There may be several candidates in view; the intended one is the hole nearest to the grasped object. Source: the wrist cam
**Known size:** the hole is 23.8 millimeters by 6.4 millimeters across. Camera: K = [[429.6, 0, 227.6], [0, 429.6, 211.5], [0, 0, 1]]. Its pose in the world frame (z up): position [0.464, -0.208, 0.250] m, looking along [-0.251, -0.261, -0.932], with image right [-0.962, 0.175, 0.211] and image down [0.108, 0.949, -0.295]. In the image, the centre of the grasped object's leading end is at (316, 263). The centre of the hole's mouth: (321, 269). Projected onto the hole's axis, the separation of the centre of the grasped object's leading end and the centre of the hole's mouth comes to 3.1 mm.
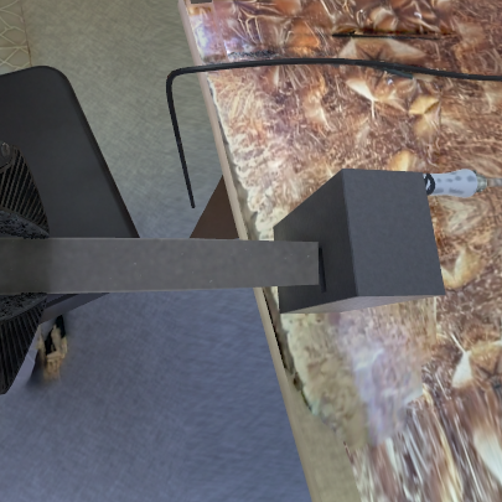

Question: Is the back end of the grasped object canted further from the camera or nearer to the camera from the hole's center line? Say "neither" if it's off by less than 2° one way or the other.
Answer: neither
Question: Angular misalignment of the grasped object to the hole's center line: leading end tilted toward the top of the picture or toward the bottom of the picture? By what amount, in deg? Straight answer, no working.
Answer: 0°
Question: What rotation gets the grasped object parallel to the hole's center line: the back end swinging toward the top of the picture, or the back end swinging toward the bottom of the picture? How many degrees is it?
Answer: 0°
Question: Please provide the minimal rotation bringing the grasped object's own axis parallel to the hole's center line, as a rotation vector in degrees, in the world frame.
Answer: [0, 0, 0]
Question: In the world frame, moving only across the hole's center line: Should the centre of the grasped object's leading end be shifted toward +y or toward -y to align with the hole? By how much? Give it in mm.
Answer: +y, 3.1 mm
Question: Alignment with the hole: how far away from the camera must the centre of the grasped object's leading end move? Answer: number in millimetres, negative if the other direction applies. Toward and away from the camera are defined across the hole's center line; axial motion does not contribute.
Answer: 0.6
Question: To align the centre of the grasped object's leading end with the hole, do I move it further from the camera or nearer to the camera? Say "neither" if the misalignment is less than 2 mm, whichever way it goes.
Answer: neither
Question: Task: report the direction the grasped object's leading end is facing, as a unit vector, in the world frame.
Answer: [-0.99, 0.13, 0.01]
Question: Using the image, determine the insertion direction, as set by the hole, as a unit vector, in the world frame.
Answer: [-0.99, 0.14, 0.00]
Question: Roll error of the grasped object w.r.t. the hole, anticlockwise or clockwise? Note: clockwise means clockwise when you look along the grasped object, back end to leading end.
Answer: Clockwise
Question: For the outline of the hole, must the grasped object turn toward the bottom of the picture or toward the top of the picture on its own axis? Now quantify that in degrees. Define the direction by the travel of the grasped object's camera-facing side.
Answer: Up, 12°
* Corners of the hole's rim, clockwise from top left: (316, 248), (321, 245), (326, 291), (321, 293)
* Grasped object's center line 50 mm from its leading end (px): (221, 264)
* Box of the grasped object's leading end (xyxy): [313, 241, 319, 284]
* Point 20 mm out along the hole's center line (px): (285, 269)
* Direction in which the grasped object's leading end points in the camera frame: [0.98, 0.01, 0.21]
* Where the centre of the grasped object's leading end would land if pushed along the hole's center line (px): (321, 262)
